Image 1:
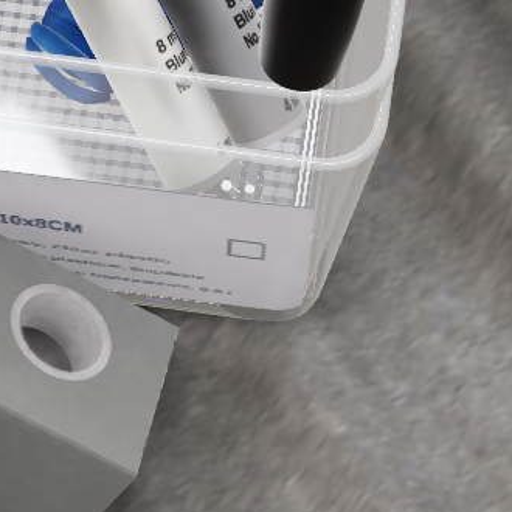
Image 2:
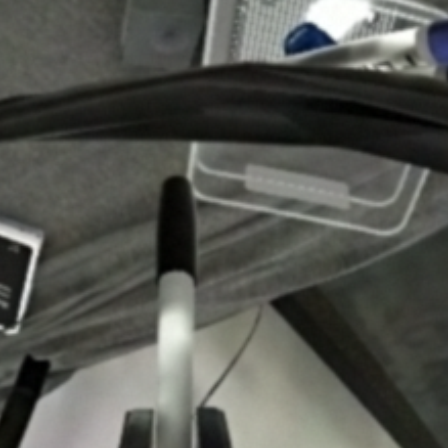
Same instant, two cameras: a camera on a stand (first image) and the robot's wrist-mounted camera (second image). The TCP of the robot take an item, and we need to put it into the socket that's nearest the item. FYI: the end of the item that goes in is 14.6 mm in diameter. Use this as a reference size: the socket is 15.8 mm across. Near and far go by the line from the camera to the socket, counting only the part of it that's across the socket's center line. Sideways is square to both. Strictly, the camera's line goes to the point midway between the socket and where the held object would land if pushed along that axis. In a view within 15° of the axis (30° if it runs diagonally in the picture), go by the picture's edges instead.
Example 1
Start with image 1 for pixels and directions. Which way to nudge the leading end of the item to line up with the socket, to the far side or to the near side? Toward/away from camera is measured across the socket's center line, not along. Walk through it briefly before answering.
Image 1: leading end at (298, 62), socket at (61, 331)
Image 2: leading end at (177, 186), socket at (168, 40)
Let g be the gap along the axis, d the offset away from image 1's camera, and s the offset to the right in image 1
s ≈ 0.5 mm
In image 1 it looks 56.1 mm out along the axis: 0.66 g + 0.75 d = 56.1
In image 2 it looks 2.9 mm across the axis (right is positive): 0.87 d - 0.5 s = 2.9
Solving: g = 80.9 mm, d = 3.6 mm
Final answer: Near side
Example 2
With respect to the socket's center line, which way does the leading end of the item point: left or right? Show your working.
Leading end at (298, 62)
10 mm back along its center line: (308, 22)
If it were straight, that would be at (329, 26)
The difference has a component of 19.1 px left
At about 6.49 px/mm, that's 19.1 / 6.49 = 2.9 mm
Its back end leans asin(2.9 / 10) = 17° that way, so its leading end points right
Final answer: Right
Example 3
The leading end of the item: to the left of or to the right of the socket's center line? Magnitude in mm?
0.5 mm right
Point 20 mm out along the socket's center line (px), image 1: (112, 272)
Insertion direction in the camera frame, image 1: [-0.44, 0.49, 0.75]
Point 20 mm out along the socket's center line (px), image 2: (169, 71)
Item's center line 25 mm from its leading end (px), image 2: (176, 228)
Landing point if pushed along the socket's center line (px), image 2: (175, 44)
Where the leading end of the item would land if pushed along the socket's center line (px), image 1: (73, 321)
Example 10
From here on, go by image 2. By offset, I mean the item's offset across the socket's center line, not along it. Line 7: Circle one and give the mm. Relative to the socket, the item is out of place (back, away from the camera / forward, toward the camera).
Back, away from the camera, 2.3 mm
